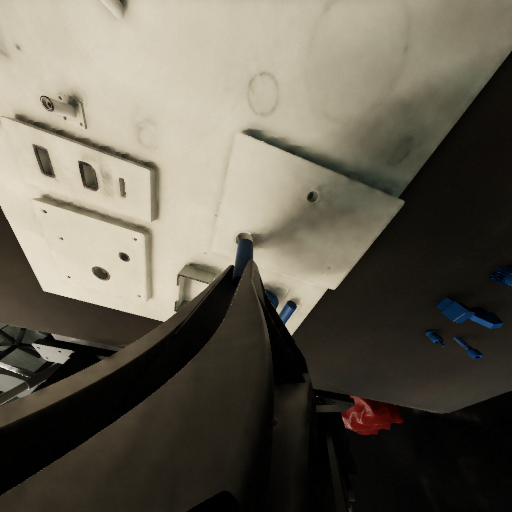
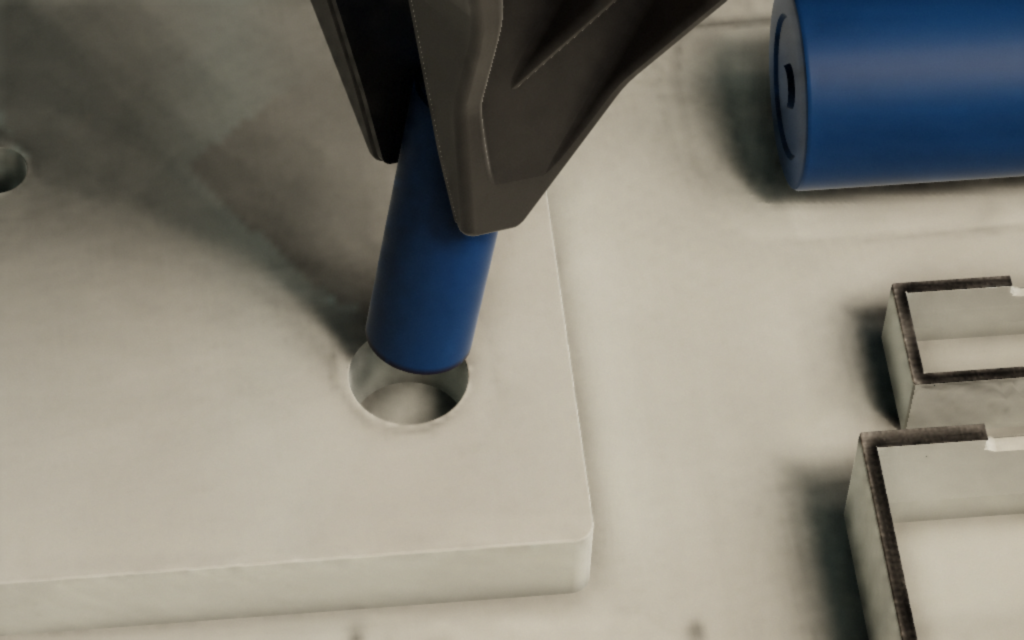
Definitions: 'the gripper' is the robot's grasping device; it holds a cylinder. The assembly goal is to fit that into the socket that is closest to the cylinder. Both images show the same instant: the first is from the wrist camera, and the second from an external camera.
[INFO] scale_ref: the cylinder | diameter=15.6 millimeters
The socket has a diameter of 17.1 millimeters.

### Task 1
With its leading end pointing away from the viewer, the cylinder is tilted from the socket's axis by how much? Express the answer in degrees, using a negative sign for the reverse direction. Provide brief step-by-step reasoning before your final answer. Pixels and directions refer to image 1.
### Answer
If it were straight, the cylinder would be seen about 26° from end-on
It's seen about 36° from end-on
Its rear end leans 36 - 26 = 10° away from the viewer, so its leading end points toward the viewer
Answer: -10
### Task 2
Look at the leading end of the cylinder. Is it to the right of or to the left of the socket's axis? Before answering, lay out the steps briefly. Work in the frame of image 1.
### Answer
Leading end at (245, 244), socket at (244, 240)
Gap along the axis ≈ 5.2 mm
Pushed straight in, it lands at (246, 242)
Its miss has a component of 2.6 px to the right
Scale that way ≈ 0.99 px/mm
Offset = 2.6 / 0.99 = 2.6 mm
Answer: Right
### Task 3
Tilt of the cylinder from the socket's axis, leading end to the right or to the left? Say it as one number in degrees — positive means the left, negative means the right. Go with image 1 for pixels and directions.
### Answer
6
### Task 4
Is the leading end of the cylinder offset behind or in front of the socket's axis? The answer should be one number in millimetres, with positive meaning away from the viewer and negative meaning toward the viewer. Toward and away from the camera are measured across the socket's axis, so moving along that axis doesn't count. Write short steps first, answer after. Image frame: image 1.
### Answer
Image 1: leading end at (245, 244), socket at (244, 240)
Image 2: leading end at (418, 337), socket at (408, 374)
Let g be the gap along the axis, d the offset away from image 1's camera, and s the offset to the right in image 1
s ≈ 2.7 mm
In image 1 it looks 3.7 mm out along the axis: 0.41 g + 0.91 d - 0.02 s = 3.7
In image 2 it looks 5.4 mm out along the axis: 0.59 g + 0.09 d + 0.8 s = 5.4
Solving: g = 5.2 mm, d = 1.8 mm
Answer: 1.8
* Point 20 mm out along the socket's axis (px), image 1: (241, 249)
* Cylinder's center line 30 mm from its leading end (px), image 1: (243, 265)
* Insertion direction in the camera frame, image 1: [0.06, -0.49, 0.87]
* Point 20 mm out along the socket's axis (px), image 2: (408, 290)
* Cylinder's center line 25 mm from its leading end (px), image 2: (444, 213)
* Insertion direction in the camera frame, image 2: [-0.02, 0.60, 0.80]
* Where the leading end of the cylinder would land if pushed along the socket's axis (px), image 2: (418, 359)
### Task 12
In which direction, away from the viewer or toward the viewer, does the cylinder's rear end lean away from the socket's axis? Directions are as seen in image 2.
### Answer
Away
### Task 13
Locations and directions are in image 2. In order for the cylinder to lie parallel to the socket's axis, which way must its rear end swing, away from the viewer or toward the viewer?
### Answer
Toward
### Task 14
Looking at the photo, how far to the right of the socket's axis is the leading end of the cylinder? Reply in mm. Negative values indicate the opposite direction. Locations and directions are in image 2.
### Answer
1.4
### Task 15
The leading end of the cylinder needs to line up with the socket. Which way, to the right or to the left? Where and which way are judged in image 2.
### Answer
Left
